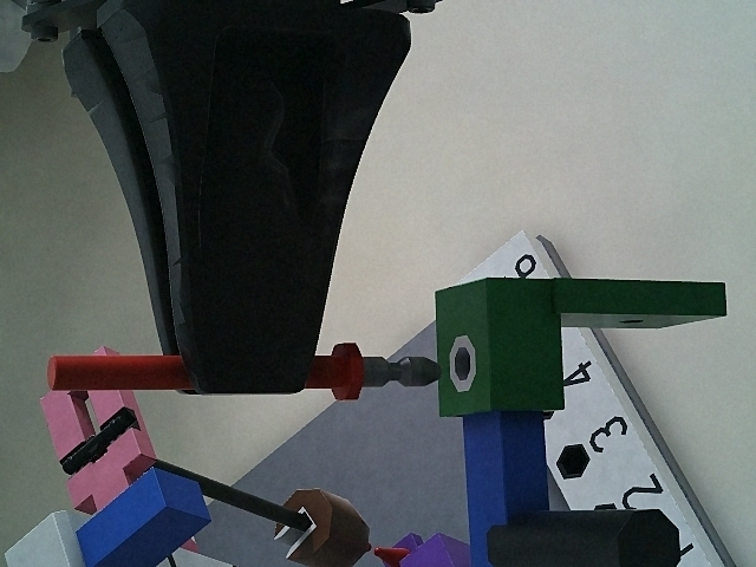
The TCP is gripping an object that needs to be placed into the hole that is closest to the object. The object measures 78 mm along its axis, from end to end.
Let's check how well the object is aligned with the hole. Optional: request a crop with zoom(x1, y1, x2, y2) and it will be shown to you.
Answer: zoom(300, 280, 520, 500)
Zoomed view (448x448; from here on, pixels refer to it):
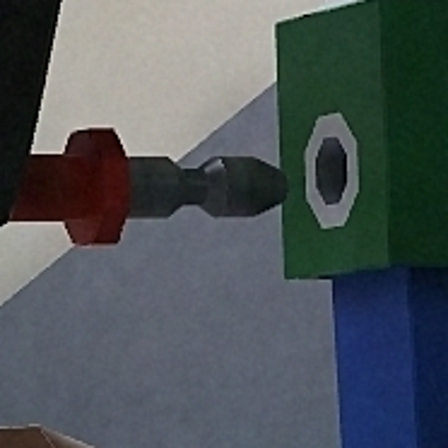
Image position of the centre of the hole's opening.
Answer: (332, 170)
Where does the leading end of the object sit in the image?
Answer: (283, 186)
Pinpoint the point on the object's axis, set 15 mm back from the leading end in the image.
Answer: (142, 187)
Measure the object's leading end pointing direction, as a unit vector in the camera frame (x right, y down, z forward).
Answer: [0.91, 0.02, 0.41]
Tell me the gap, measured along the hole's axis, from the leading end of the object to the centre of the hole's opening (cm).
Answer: 0.52
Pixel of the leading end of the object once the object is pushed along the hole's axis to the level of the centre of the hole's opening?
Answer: (331, 187)
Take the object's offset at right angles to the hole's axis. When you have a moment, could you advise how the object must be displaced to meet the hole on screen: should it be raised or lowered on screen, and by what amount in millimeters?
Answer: Raised, 1.6 mm
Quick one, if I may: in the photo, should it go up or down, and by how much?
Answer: Up, 1.6 mm
